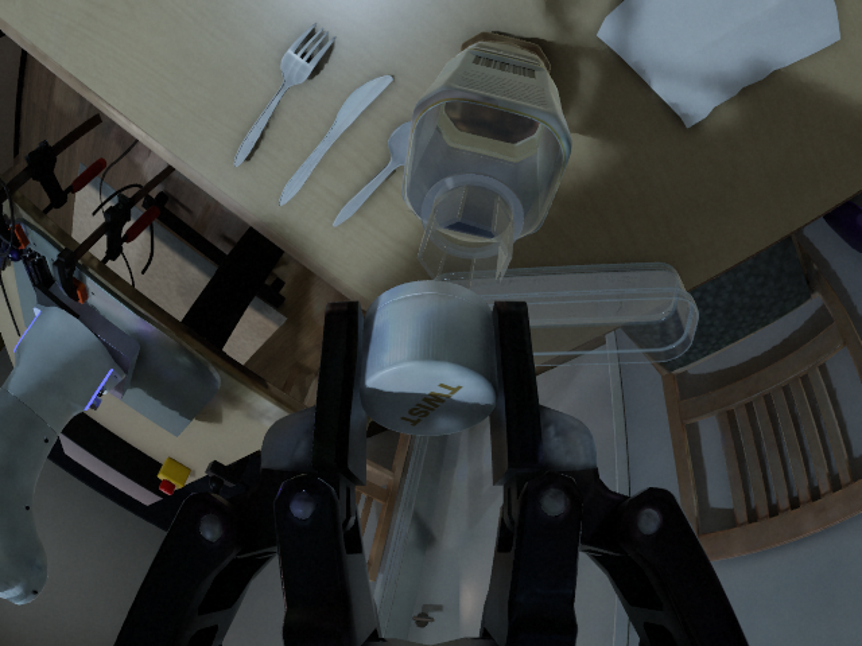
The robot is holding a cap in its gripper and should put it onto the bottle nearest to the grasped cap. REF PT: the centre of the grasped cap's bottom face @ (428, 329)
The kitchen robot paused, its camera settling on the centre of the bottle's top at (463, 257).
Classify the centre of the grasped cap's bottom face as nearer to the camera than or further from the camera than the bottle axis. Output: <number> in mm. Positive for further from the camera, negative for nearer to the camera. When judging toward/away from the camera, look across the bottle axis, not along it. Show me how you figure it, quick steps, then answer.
Leading end at (428, 329), bottle at (463, 257)
Gap along the axis ≈ 24.9 mm
Pushed straight on, it lands at (444, 264)
Its miss has a component of 10.9 px further from the camera
Scale that way ≈ 2.78 px/mm
Offset = 10.9 / 2.78 = 3.9 mm
So: 3.9
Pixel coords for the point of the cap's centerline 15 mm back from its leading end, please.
(427, 379)
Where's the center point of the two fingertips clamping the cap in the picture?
(426, 320)
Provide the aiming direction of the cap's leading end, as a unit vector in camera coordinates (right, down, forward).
[0.01, -0.73, 0.68]
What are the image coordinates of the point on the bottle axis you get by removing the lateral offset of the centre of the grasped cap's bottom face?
(449, 322)
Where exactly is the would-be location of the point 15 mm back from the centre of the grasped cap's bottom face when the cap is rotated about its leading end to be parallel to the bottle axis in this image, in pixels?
(415, 378)
